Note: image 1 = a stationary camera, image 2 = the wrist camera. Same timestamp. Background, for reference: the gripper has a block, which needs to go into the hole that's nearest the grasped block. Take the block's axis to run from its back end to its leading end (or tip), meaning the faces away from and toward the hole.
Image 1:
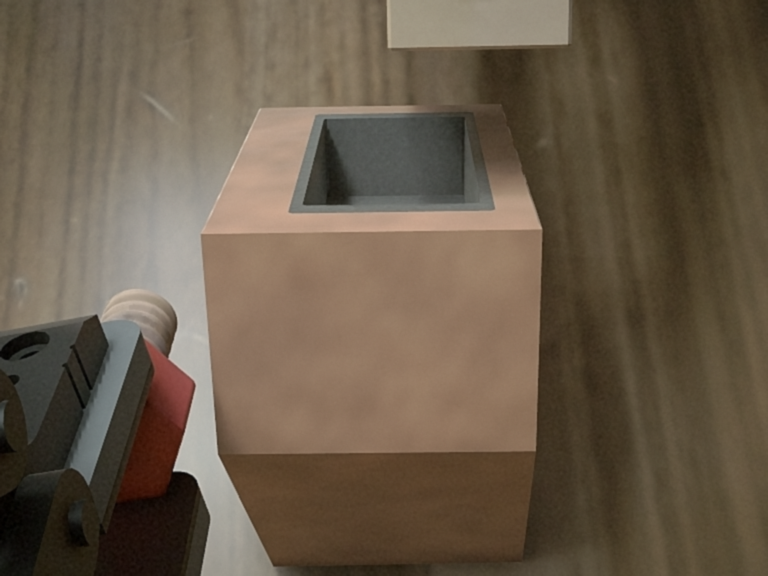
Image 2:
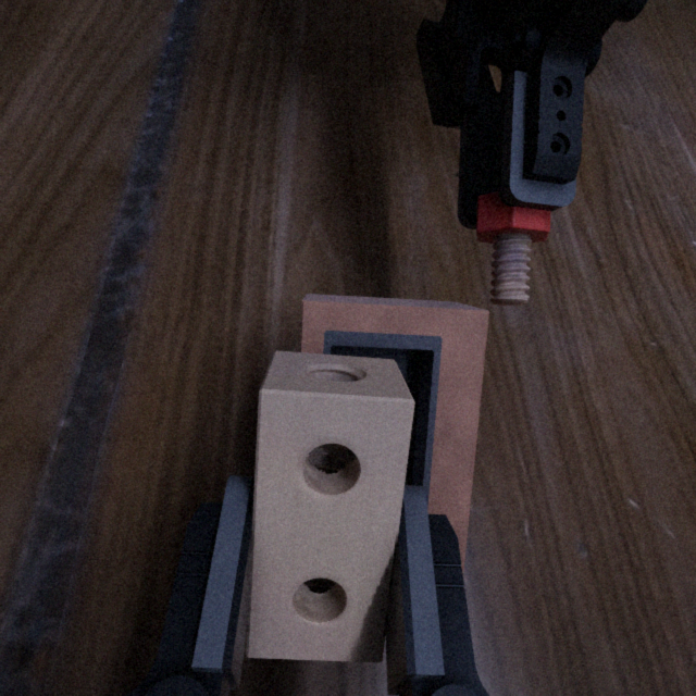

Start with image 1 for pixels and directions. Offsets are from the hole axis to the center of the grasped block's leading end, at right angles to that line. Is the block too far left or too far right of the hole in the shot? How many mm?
Right, 15.5 mm

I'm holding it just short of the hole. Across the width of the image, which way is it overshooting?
To the right.

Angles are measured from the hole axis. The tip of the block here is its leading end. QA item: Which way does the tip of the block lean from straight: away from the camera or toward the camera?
The tip leans 5° toward the camera.

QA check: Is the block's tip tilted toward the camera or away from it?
The tip is tilted 5° toward the camera.

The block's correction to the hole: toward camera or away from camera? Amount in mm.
Away from camera, 2.1 mm.
